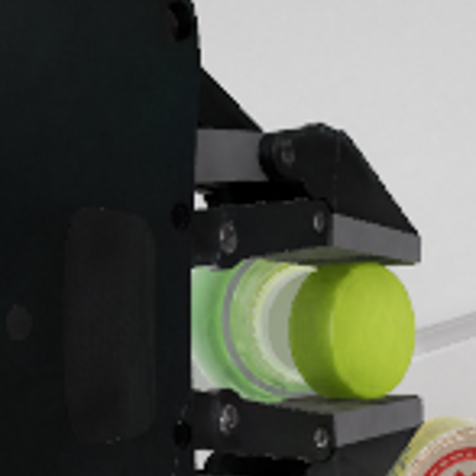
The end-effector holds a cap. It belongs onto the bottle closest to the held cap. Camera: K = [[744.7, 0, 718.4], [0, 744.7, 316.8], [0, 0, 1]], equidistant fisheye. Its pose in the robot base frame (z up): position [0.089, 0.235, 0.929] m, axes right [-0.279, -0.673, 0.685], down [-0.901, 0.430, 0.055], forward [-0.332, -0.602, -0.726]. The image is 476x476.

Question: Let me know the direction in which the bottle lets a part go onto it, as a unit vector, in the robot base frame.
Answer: [0.00, 0.00, -1.00]

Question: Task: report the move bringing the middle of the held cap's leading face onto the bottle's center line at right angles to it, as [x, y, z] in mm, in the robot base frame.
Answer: [1.3, 1.4, 0.0]

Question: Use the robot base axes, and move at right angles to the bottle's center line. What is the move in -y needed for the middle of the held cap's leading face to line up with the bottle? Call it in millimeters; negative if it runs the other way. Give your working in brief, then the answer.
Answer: Move right ≈ -1.8 mm, along [-0.38, -0.92, 0.00]
Move down in the image ≈ -0.7 mm, along [-0.92, 0.38, 0.00]
y: -1.8 × -0.92 + -0.7 × 0.38 = 1.4 mm
Answer: -1.4

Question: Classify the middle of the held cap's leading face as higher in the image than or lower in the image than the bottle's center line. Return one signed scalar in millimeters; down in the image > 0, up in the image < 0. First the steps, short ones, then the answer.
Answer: Leading end at (337, 331), bottle at (319, 325)
Gap along the axis ≈ 11.2 mm
Pushed straight on, it lands at (326, 327)
Its miss has a component of 2.8 px down in the image
Scale that way ≈ 4.26 px/mm
Offset = 2.8 / 4.26 = 0.7 mm
Answer: 0.7

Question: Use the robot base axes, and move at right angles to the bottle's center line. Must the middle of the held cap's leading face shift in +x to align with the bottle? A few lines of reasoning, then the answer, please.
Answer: Move right ≈ -1.8 mm, along [-0.38, -0.92, 0.00]
Move down in the image ≈ -0.7 mm, along [-0.92, 0.38, 0.00]
x: -1.8 × -0.38 + -0.7 × -0.92 = 1.3 mm
Answer: yes

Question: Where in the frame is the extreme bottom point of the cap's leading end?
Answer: (343, 398)

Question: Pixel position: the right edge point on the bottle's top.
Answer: (369, 322)

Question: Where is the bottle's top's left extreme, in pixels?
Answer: (266, 328)

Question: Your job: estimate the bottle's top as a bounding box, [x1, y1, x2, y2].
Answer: [267, 270, 369, 380]

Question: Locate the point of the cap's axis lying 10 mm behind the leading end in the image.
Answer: (369, 330)

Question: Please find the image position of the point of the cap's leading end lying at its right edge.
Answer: (380, 327)

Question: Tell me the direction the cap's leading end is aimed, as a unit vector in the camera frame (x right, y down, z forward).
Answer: [-0.96, 0.02, 0.27]

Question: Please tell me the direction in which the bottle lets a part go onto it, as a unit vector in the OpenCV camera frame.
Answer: [-0.68, -0.06, 0.73]

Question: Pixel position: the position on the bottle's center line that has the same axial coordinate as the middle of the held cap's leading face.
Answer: (329, 328)

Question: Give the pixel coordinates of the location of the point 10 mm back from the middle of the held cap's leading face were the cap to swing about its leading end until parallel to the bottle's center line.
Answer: (348, 334)
